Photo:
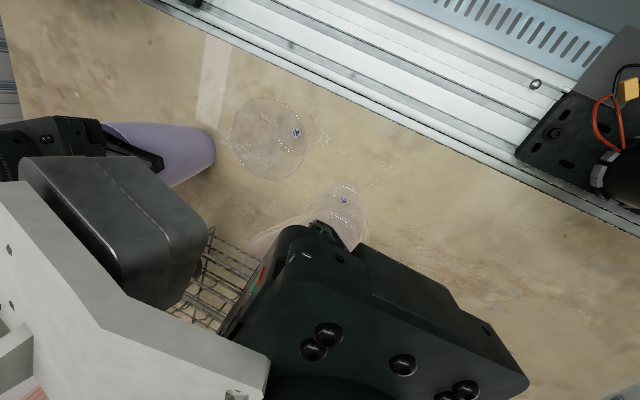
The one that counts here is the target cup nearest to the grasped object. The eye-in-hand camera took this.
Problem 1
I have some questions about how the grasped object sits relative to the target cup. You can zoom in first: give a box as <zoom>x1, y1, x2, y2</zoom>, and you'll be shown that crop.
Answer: <zoom>270, 150, 420, 300</zoom>
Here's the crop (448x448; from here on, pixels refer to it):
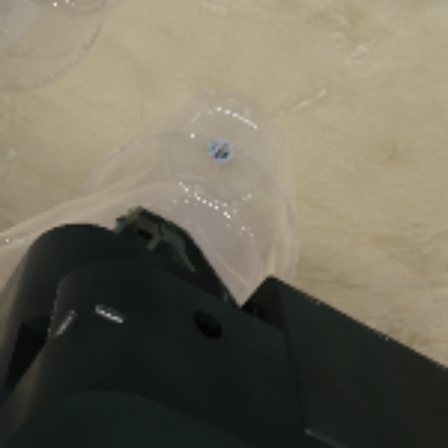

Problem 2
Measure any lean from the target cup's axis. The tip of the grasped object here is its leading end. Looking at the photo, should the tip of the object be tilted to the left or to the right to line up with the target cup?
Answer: To the left.

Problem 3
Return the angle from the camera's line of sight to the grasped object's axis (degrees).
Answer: 31

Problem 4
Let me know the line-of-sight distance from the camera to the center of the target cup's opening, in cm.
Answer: 24.7 cm

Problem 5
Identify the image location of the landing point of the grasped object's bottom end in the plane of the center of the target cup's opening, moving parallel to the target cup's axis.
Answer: (196, 233)

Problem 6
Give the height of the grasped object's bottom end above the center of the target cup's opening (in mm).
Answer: 12.2

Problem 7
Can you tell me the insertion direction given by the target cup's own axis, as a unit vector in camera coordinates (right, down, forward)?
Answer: [0.25, -0.37, 0.89]

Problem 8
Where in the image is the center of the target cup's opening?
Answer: (182, 239)

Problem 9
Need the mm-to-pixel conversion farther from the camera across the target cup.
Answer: 2.3

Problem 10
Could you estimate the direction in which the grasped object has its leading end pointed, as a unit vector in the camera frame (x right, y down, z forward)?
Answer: [0.38, -0.26, 0.89]

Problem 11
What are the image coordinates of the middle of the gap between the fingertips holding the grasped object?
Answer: (146, 241)

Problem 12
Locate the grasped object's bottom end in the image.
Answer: (189, 250)

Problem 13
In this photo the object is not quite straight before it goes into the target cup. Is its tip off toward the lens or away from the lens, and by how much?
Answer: Away from the lens, 3°

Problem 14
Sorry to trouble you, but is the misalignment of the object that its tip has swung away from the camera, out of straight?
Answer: Yes

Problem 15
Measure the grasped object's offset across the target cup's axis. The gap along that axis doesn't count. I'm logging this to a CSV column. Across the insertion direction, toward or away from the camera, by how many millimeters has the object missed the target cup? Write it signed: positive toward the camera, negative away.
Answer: 4.4

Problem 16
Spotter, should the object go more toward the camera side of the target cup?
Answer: No
